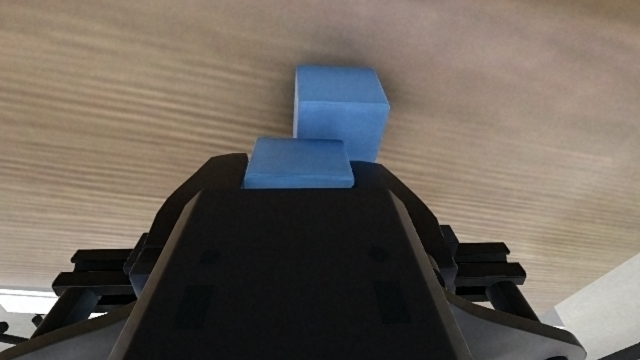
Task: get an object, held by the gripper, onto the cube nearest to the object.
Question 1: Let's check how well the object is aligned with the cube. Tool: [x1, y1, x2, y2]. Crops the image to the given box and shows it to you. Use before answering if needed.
[160, 0, 490, 330]
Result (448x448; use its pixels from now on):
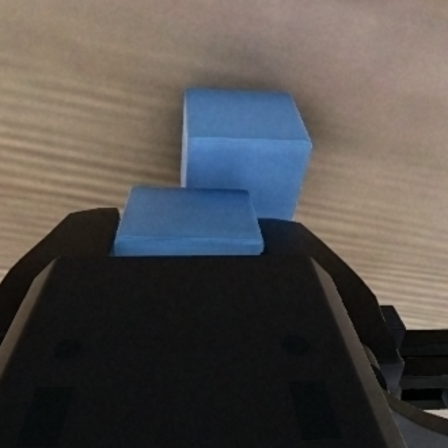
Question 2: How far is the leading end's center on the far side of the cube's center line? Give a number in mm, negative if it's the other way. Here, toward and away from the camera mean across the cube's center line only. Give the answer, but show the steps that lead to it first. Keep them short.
Leading end at (188, 237), cube at (243, 191)
Gap along the axis ≈ 4.3 mm
Pushed straight on, it lands at (188, 226)
Its miss has a component of 29.7 px to the far side
Scale that way ≈ 2.91 px/mm
Offset = 29.7 / 2.91 = 10.2 mm
=> 10.2
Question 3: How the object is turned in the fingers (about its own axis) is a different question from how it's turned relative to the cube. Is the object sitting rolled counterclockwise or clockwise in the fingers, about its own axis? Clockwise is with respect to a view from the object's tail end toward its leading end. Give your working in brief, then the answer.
Across its leading end, its midline runs from (131, 235) to (244, 239)
Square in the fingers, that would run from (131, 238) to (244, 237)
So it's rolled about 3° clockwise
=> Clockwise
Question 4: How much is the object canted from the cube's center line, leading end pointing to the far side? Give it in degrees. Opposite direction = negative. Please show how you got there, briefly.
Leading end at (188, 237)
10 mm back along its center line: (188, 257)
If it were straight, that would be at (189, 266)
The difference has a component of 7.6 px to the near side
At about 2.79 px/mm, that's 7.6 / 2.79 = 2.7 mm
Its tail end leans asin(2.7 / 10) = 16° that way, so its leading end points to the far side
=> 16
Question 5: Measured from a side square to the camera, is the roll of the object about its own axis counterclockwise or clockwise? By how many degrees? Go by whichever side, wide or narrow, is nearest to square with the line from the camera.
Clockwise, 3 degrees
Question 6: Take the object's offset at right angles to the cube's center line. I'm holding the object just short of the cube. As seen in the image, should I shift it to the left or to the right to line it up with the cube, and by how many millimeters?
To the right, 15.0 mm
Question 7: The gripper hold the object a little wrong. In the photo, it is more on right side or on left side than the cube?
Left side
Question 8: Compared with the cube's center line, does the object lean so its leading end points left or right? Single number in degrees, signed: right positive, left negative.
-1
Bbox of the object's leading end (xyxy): [130, 184, 250, 284]
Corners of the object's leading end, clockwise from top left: (130, 184), (250, 188), (239, 284), (132, 281)
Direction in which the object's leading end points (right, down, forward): [-0.06, -0.49, 0.87]
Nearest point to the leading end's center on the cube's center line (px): (245, 202)
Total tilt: 16 degrees
